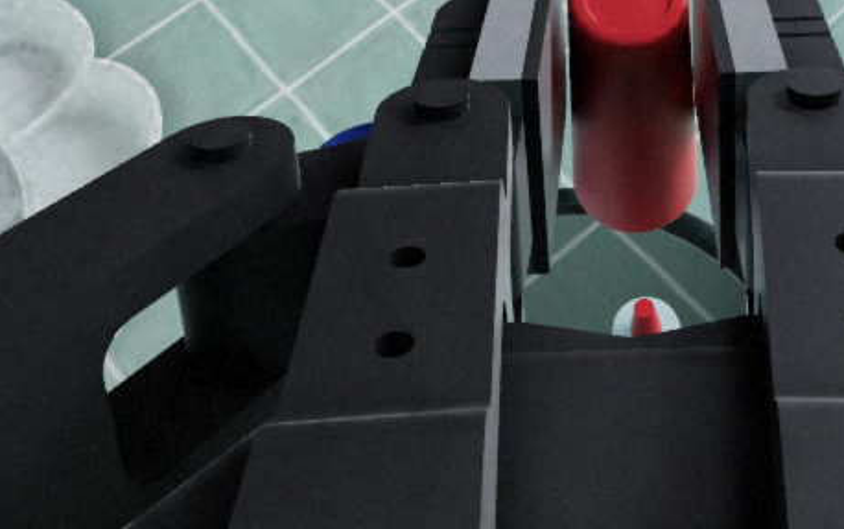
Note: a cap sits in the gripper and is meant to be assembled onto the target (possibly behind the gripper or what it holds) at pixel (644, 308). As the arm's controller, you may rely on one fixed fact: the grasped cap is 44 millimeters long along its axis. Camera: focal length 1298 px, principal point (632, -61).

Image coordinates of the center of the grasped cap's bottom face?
(635, 175)

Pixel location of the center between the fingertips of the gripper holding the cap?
(628, 44)

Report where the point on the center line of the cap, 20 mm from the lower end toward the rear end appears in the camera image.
(632, 103)

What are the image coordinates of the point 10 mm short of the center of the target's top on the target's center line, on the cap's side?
(641, 277)

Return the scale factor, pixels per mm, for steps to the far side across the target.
6.4

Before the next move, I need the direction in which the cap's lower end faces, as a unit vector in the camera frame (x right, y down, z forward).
[0.02, 0.60, 0.80]

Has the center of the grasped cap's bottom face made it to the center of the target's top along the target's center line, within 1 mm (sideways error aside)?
no

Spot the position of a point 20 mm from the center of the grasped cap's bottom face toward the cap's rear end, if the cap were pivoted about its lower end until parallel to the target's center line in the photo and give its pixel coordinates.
(627, 93)

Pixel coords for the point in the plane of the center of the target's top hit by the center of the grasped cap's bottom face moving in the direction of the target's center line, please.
(642, 256)

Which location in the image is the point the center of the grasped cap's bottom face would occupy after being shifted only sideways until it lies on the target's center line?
(636, 230)

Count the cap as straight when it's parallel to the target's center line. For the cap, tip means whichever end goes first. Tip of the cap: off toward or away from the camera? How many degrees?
Away, 4.1°

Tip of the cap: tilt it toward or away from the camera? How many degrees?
Toward, 4.1°

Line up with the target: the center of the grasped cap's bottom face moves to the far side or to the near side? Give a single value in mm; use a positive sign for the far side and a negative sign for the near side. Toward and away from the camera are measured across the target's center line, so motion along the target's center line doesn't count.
-8.3

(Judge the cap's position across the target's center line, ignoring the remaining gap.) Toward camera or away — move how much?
8.3 mm toward the camera.

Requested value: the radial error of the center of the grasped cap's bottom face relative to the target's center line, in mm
8.3
